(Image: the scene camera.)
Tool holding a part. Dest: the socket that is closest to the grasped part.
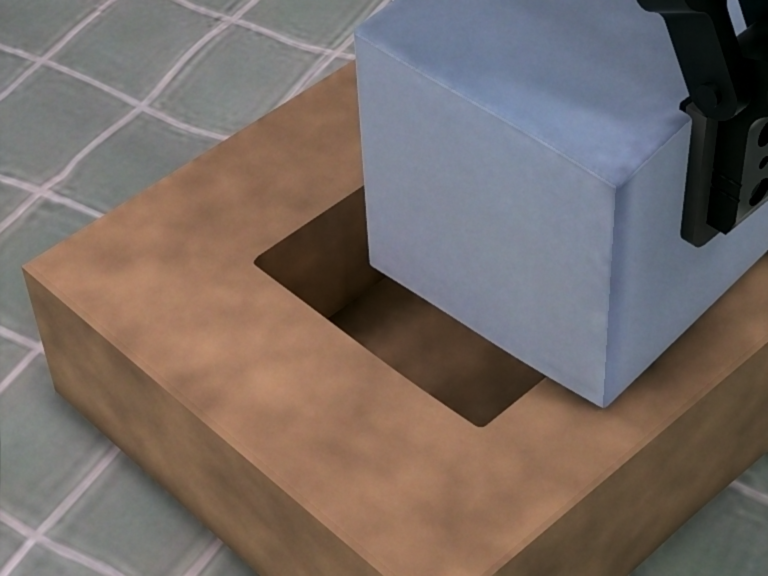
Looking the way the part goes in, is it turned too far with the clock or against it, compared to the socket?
Against it
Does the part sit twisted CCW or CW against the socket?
It sits twisted 3° CCW.
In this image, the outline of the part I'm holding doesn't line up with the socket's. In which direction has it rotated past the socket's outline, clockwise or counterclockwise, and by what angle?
Counterclockwise, 3°.
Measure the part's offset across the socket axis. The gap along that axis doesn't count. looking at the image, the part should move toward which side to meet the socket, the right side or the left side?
the left side
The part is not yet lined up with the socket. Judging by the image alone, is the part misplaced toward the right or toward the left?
Toward the right
